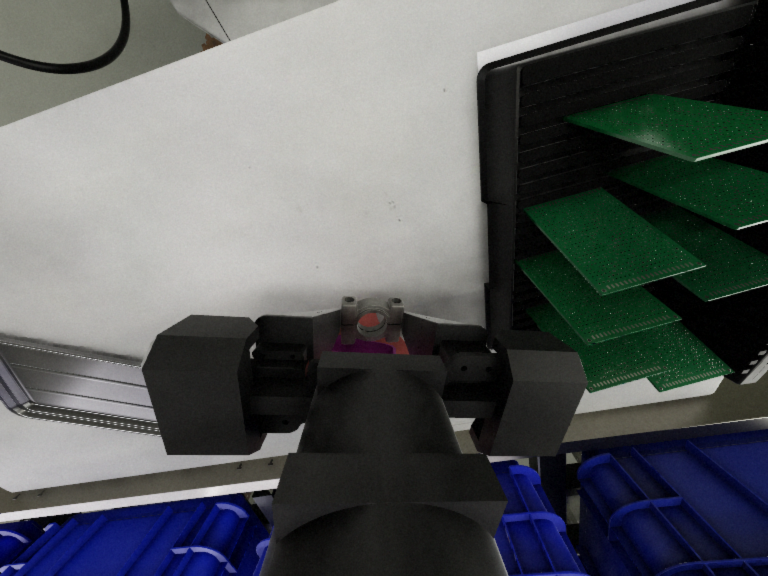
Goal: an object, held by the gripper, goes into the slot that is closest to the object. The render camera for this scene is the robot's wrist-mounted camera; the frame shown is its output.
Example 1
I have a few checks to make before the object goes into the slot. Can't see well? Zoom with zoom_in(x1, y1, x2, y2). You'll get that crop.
zoom_in(310, 280, 430, 400)
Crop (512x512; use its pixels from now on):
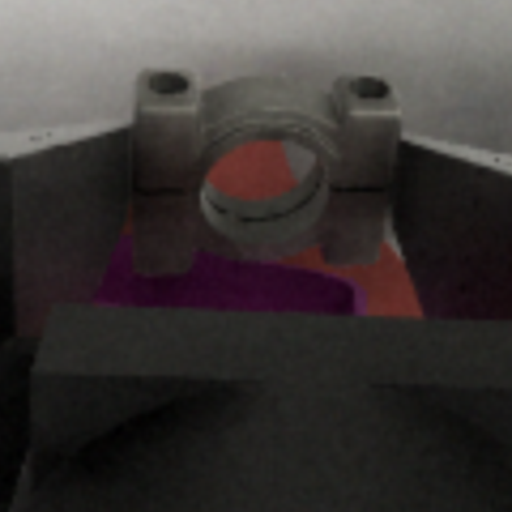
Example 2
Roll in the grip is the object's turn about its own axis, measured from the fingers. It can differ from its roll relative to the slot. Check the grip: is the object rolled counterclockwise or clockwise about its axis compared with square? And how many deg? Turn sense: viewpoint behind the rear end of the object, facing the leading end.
Counterclockwise, 7°
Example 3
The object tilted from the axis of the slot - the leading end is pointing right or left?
Right
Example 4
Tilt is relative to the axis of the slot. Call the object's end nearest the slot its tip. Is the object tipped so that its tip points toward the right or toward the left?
Its tip points toward the right.
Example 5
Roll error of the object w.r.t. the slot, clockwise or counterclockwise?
Counterclockwise
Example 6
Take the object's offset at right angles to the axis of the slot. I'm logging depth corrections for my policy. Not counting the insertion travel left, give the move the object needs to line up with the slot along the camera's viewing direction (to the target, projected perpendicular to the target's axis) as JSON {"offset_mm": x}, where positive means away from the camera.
{"offset_mm": -6.0}
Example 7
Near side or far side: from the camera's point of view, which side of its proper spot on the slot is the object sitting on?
Far side
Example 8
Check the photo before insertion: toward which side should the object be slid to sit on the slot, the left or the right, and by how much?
The left, 3.2 mm
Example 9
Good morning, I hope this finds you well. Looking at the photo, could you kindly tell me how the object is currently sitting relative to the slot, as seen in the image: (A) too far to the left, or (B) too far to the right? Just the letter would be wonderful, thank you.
B
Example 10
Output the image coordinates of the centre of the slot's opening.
(226, 288)
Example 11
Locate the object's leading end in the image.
(253, 253)
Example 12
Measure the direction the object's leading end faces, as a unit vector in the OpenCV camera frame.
[-0.10, 0.88, 0.46]
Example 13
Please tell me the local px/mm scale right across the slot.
5.1
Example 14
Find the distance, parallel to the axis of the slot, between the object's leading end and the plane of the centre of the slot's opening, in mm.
5.3 mm
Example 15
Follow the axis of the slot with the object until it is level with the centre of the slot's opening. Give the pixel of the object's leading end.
(247, 273)
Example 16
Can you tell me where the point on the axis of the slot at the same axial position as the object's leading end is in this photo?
(232, 268)
